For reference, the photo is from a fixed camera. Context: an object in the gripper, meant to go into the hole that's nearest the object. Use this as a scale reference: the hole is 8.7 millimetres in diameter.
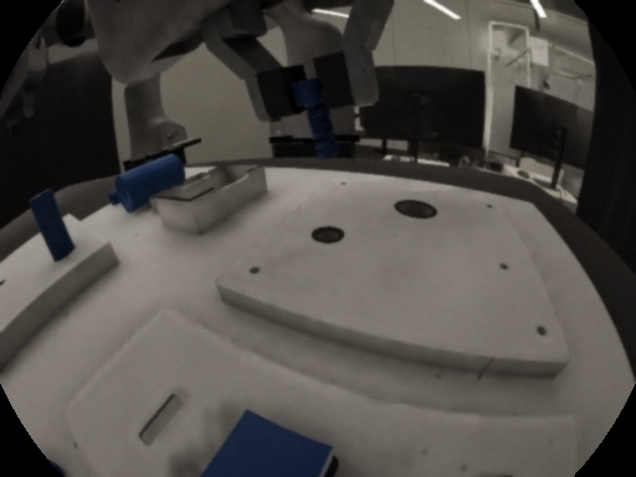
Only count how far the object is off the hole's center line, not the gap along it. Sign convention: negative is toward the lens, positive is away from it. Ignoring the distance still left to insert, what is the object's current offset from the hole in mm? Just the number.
7
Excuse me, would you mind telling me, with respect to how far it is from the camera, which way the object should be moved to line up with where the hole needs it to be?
Nearer the camera
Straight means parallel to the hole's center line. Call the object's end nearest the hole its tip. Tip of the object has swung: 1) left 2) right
2
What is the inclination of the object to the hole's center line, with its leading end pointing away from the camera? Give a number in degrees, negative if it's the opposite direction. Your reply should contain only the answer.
6
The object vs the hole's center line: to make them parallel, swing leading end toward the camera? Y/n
Yes
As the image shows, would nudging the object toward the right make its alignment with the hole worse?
Yes
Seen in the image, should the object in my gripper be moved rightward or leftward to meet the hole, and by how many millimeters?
Leftward, 1 mm
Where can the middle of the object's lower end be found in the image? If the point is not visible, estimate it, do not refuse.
[328, 155]
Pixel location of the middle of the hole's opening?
[327, 234]
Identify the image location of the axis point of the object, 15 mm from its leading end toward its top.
[319, 116]
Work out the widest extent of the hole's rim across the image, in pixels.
23
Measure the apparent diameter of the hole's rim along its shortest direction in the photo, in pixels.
11
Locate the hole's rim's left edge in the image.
[316, 234]
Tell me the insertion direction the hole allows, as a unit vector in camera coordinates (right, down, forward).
[0.05, 0.85, 0.52]
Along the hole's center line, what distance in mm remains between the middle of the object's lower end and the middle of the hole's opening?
29 mm
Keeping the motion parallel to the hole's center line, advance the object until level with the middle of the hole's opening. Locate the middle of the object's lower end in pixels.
[330, 225]
